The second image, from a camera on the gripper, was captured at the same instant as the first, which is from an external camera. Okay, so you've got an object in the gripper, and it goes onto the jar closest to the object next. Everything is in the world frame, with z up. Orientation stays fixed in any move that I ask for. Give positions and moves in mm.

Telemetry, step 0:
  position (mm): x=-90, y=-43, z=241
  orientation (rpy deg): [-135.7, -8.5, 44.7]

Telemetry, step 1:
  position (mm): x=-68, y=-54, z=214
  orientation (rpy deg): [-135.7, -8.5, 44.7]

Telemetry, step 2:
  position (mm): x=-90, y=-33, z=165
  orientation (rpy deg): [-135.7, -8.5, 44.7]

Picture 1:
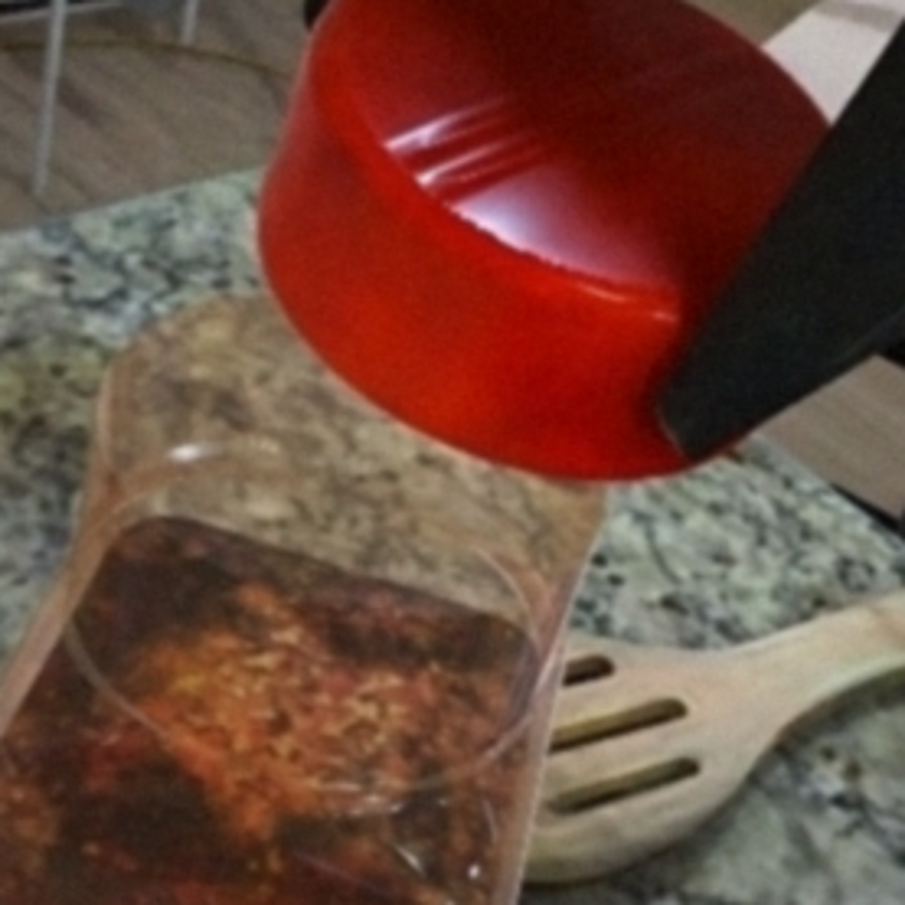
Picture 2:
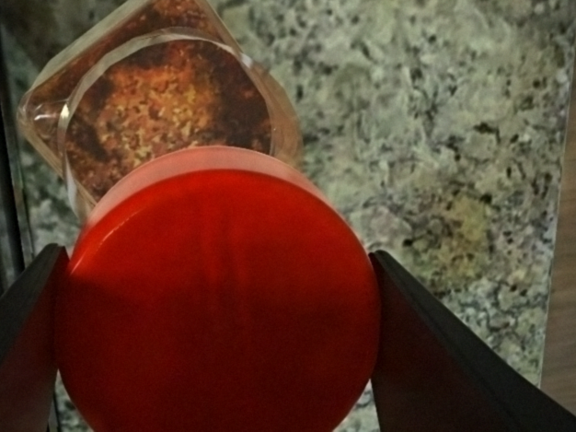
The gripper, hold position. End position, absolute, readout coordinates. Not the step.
x=-90, y=-33, z=165
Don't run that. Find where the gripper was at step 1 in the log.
x=-68, y=-54, z=214
